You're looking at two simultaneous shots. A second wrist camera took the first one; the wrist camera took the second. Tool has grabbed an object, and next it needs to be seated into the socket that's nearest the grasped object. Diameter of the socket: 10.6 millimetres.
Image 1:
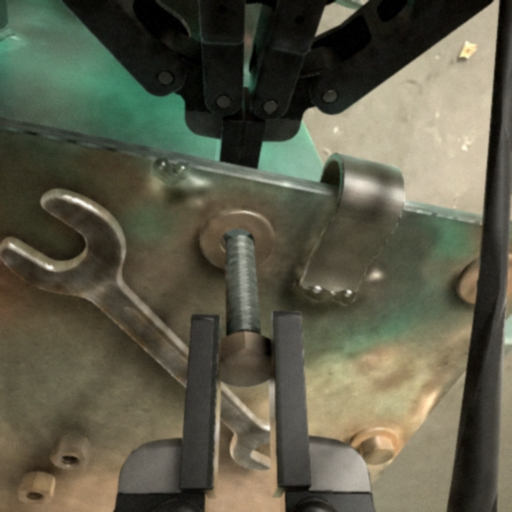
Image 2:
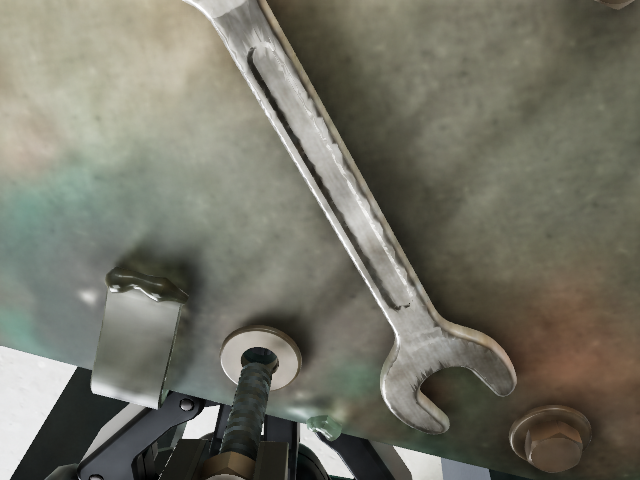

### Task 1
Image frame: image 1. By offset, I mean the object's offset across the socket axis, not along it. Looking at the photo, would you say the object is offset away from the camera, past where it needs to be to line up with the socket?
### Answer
No
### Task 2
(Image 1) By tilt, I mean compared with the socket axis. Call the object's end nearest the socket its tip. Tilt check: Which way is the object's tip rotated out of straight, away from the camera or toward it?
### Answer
The tip is rotated 5.1° toward the camera.
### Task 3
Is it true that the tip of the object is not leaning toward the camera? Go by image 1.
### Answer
No
